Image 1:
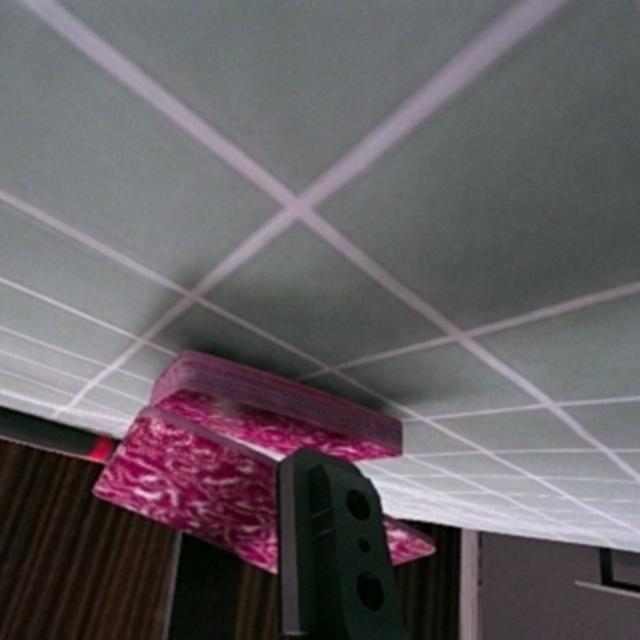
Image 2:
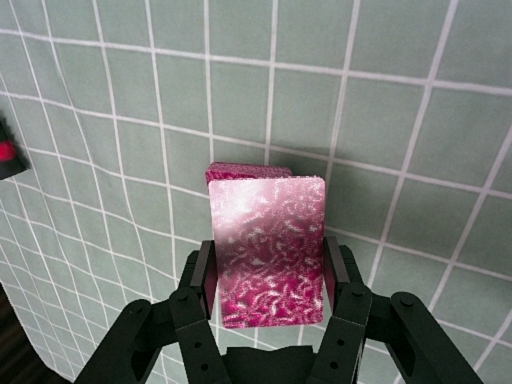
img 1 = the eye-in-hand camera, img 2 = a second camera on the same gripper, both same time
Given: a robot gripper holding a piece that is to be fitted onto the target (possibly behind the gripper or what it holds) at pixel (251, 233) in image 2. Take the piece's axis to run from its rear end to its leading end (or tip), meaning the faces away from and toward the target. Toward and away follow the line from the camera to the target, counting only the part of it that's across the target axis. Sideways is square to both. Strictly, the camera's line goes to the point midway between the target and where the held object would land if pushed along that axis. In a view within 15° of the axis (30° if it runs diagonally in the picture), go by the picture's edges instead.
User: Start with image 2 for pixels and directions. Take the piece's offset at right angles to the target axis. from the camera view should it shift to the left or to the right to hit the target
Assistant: to the left

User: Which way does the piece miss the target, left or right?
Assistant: right

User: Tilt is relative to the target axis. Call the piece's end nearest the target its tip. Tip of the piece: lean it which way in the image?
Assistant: Right

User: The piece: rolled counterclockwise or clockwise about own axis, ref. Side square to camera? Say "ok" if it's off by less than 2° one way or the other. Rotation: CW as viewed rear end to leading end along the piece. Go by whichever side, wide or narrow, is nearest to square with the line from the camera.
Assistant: Counterclockwise

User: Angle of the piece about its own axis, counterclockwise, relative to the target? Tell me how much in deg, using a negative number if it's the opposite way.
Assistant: 1

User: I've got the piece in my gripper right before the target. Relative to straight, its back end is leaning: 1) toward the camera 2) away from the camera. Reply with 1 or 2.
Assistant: 1

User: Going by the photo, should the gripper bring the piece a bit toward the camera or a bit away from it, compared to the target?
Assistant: A bit away from the camera, 23 mm.
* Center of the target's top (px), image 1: [268, 433]
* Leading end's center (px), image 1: [254, 510]
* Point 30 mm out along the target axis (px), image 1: [253, 510]
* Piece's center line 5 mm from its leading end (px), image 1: [251, 526]
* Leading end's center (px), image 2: [268, 254]
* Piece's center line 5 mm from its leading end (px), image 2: [268, 258]
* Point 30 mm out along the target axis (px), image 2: [231, 262]
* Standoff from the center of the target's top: 31 mm
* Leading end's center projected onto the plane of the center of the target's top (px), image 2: [286, 224]
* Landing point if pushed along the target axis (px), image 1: [273, 415]

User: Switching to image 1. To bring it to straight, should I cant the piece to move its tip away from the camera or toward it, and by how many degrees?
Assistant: Tip toward the camera, 24°

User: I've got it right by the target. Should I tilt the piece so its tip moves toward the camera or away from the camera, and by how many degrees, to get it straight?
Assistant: Tip toward the camera, 24°
